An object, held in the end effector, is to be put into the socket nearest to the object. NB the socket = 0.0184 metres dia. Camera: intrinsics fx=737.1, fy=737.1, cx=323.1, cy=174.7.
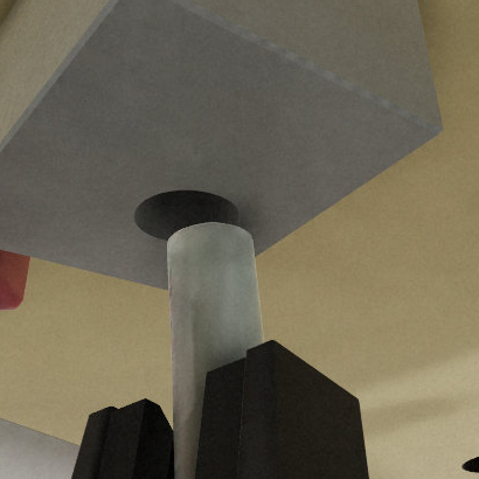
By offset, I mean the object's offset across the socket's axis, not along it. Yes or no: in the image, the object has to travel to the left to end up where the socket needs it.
Yes
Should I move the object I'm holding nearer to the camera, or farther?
I should move it nearer.
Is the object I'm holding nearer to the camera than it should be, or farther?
It's farther than it should be.
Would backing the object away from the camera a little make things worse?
Yes
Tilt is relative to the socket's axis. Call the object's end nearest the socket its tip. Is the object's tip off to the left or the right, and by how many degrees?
The left, 3.6°
